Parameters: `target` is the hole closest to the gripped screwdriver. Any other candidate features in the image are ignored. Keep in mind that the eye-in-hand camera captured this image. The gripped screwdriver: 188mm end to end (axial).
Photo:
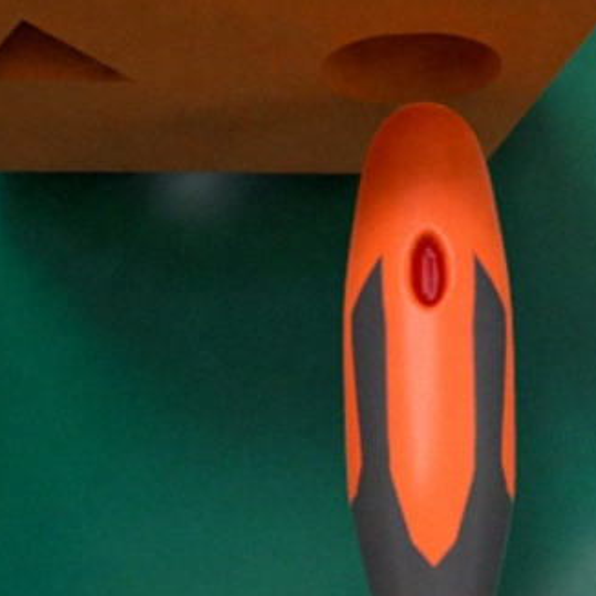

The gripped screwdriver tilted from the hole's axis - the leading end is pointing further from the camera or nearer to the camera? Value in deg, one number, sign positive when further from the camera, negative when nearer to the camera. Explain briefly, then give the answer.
If it were straight, the gripped screwdriver would be seen about 71° from end-on
It's seen about 59° from end-on
Its back end leans 71 - 59 = 12° nearer to the camera, so its leading end points further from the camera
=> +12
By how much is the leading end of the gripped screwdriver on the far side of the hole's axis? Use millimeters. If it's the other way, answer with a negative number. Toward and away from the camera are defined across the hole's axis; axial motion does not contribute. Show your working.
Leading end at (423, 110), hole at (410, 71)
Gap along the axis ≈ 4.2 mm
Pushed straight in, it lands at (422, 83)
Its miss has a component of 12.3 px further from the camera
Scale that way ≈ 2.51 px/mm
Offset = 12.3 / 2.51 = 4.9 mm
=> +4.9
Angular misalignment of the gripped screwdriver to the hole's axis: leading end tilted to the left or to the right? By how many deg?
1 deg right
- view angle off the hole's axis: 69 deg
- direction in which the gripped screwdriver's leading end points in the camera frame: [-0.02, -0.97, 0.23]
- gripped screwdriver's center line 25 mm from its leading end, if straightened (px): (430, 271)
